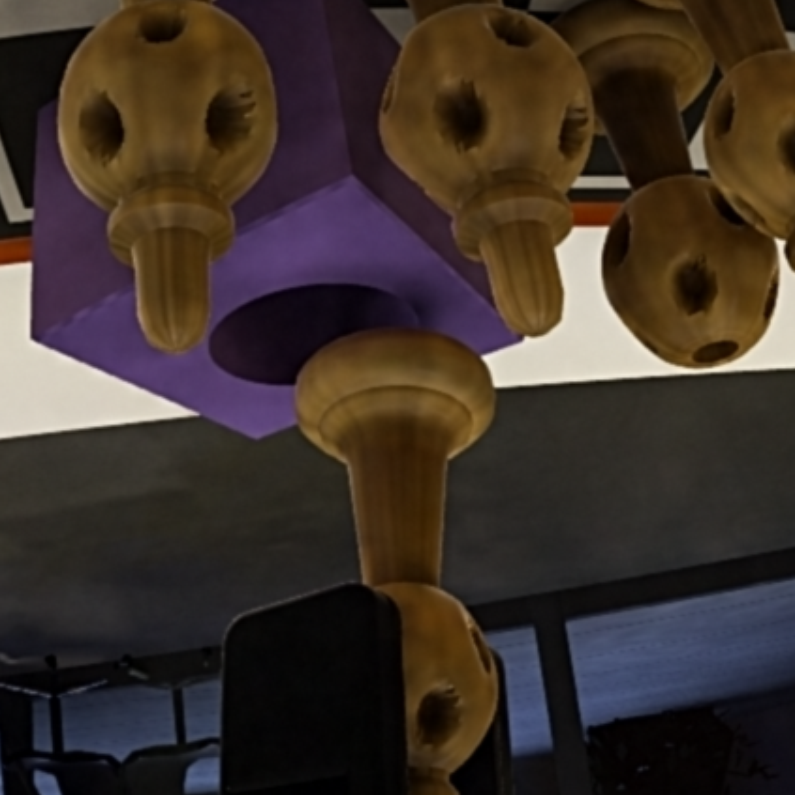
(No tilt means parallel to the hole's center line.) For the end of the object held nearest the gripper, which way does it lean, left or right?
left
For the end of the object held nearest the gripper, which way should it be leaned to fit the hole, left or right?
right
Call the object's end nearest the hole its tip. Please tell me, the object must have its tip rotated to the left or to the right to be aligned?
To the left.
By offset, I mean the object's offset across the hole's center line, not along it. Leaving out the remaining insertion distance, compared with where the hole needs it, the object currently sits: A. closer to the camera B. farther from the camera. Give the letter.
A
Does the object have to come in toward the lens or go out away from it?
out
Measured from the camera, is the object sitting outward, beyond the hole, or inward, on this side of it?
Inward
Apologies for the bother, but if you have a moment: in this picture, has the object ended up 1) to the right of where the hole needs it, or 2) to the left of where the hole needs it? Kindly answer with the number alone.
1
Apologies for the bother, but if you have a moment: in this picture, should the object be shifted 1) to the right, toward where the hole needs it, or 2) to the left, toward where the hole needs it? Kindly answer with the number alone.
2
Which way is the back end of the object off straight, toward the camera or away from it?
Toward the camera, by 9°.
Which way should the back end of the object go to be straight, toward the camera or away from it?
Away from the camera, by 9°.
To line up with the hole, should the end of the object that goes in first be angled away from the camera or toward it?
toward
